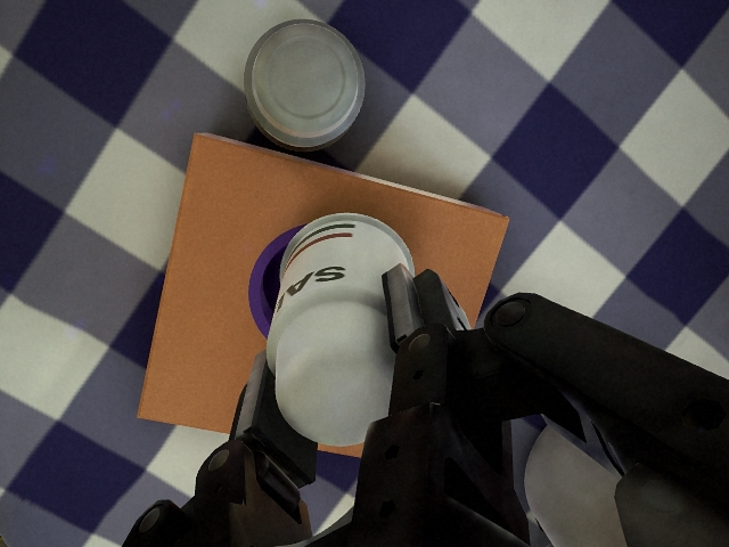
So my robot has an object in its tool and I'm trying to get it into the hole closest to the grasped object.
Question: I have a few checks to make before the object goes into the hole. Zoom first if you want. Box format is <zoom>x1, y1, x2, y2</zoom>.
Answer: <zoom>140, 120, 520, 500</zoom>
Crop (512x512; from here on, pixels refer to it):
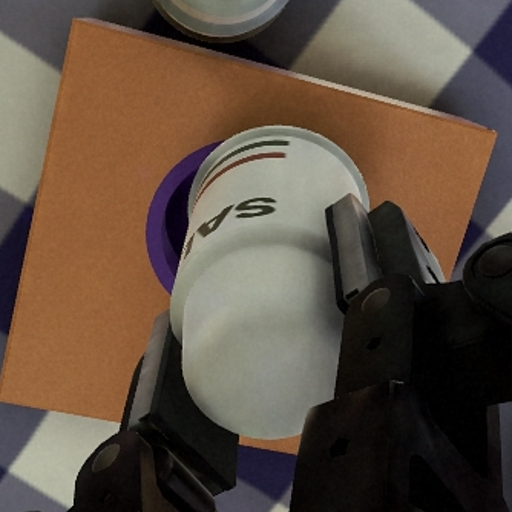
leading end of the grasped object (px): (279, 209)
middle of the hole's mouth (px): (245, 234)
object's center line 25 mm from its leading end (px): (275, 254)
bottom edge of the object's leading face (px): (280, 288)
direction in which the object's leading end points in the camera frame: [0.00, -0.40, 0.92]
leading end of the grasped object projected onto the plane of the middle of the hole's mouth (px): (272, 191)
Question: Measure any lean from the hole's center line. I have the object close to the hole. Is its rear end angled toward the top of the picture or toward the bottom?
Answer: Bottom
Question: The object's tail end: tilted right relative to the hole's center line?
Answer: no
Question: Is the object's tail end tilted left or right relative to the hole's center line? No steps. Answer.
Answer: left
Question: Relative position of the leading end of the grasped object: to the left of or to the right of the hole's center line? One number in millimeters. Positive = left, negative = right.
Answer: -8
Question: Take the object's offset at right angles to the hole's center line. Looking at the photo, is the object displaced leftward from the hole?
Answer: No
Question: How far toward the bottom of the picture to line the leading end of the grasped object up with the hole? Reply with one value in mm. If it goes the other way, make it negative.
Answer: 12
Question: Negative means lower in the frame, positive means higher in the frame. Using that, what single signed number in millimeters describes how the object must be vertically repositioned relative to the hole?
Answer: -12 mm
